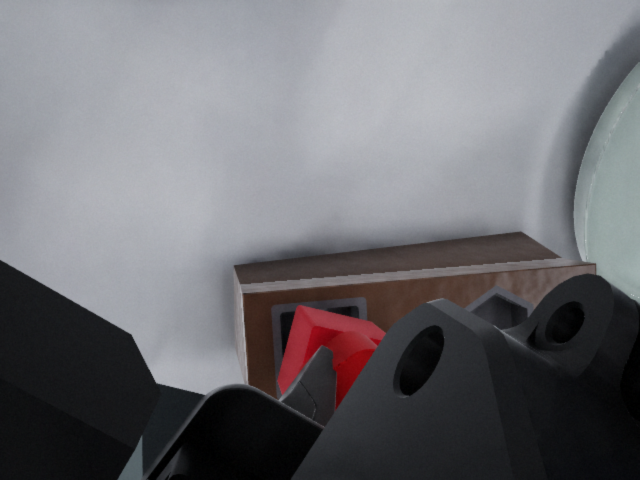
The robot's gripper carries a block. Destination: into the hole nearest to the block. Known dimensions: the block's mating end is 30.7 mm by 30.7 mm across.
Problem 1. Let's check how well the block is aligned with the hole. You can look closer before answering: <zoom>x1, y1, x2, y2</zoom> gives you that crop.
<zoom>260, 270, 400, 410</zoom>
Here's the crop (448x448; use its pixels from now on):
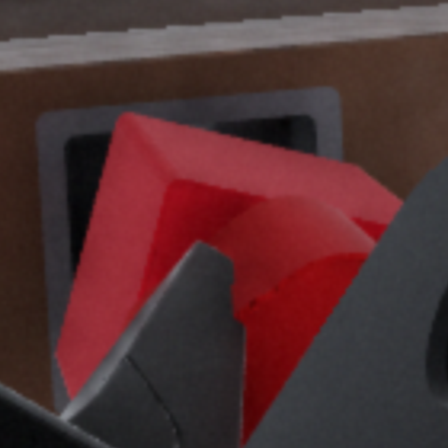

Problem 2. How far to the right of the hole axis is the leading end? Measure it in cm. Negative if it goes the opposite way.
-0.01

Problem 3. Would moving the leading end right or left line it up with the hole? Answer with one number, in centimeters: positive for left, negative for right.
-0.01

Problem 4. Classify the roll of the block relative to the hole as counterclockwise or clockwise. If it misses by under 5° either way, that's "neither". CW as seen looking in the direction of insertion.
clockwise

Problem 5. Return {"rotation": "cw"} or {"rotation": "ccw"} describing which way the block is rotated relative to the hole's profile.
{"rotation": "cw"}

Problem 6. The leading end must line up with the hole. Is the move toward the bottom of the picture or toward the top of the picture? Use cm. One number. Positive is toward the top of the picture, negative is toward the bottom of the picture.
-0.06

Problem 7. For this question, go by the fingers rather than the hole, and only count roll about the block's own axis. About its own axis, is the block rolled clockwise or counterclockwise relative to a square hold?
counterclockwise
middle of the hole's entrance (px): (198, 250)
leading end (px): (210, 263)
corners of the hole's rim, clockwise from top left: (63, 136), (315, 113), (328, 360), (79, 389)
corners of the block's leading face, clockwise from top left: (118, 109), (363, 166), (298, 412), (52, 362)
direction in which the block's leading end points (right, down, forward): [-0.18, -0.07, 0.98]
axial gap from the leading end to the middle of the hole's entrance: 0.82 cm
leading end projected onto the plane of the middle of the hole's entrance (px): (197, 245)
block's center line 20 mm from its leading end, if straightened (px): (244, 311)
